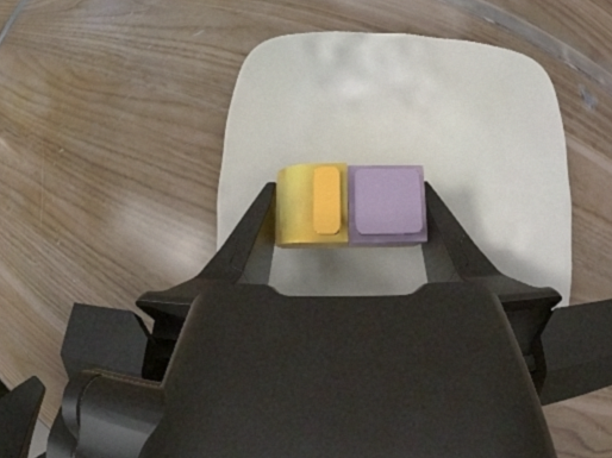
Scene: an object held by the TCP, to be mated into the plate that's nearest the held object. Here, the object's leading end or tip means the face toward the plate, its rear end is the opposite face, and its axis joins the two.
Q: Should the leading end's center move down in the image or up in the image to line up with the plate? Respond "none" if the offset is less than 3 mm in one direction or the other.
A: up
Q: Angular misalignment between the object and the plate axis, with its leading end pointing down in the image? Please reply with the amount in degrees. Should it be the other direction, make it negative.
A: 4
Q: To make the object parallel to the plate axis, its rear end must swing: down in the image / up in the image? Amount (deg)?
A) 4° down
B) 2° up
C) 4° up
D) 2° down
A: A
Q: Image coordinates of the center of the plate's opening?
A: (411, 200)
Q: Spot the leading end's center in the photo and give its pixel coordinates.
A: (347, 215)
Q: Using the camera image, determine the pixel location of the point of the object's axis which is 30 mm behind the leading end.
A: (347, 202)
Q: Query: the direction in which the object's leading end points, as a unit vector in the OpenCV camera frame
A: [0.03, 0.16, 0.99]
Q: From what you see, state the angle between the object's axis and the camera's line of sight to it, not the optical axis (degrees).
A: 10°
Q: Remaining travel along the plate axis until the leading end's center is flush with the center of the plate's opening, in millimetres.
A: Hard to tell from nearly end-on: about 8 to 27 mm. A look from the side would help.
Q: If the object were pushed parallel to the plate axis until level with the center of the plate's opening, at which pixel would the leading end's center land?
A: (347, 218)
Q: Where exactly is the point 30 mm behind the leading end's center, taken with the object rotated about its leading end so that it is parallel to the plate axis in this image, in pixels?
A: (348, 207)
